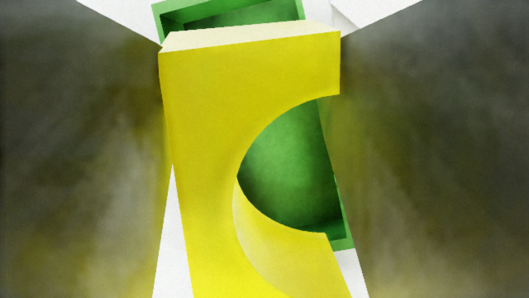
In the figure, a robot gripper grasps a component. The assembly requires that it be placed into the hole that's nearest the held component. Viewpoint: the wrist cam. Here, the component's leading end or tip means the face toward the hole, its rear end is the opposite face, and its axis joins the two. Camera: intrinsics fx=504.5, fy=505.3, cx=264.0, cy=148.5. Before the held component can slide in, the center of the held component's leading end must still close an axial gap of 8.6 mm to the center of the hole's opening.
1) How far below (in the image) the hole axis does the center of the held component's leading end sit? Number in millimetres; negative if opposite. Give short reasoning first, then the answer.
Leading end at (255, 159), hole at (253, 126)
Gap along the axis ≈ 8.6 mm
Pushed straight in, it lands at (261, 154)
Its miss has a component of 28.4 px toward the bottom of the picture
Scale that way ≈ 3.98 px/mm
Offset = 28.4 / 3.98 = 7.1 mm
So: 7.1
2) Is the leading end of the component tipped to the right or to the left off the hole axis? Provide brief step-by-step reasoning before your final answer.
Leading end at (255, 159)
30 mm back along its center line: (262, 211)
If it were straight, that would be at (227, 184)
The difference has a component of 33.7 px to the right
At about 5.57 px/mm, that's 33.7 / 5.57 = 6.1 mm
Its rear end leans asin(6.1 / 30) = 12° that way, so its leading end points to the left
So: left
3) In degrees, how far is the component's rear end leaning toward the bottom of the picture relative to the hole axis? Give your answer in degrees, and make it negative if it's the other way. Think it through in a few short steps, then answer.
Leading end at (255, 159)
30 mm back along its center line: (262, 211)
If it were straight, that would be at (227, 184)
The difference has a component of 26.9 px toward the bottom of the picture
At about 5.56 px/mm, that's 26.9 / 5.56 = 4.8 mm
Its rear end leans asin(4.8 / 30) = 9° that way, so its leading end points toward the top of the picture
So: 9
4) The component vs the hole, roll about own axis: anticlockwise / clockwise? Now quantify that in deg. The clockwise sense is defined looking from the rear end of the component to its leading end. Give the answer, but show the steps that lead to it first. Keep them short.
Across its leading end, its midline runs from (190, 166) to (320, 153)
Matched to the hole, that would run from (192, 175) to (318, 144)
So it's rolled about 8° clockwise
So: clockwise, 8 deg
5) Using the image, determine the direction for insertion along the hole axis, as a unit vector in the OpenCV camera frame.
[0.15, -0.12, 0.98]
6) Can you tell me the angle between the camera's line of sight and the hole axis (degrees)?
11 deg
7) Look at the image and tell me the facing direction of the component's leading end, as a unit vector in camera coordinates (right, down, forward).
[-0.06, -0.28, 0.96]
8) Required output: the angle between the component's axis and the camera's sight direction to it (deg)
18 deg
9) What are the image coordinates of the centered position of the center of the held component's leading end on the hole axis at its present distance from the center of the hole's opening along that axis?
(247, 129)
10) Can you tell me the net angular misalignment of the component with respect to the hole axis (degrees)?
15 deg
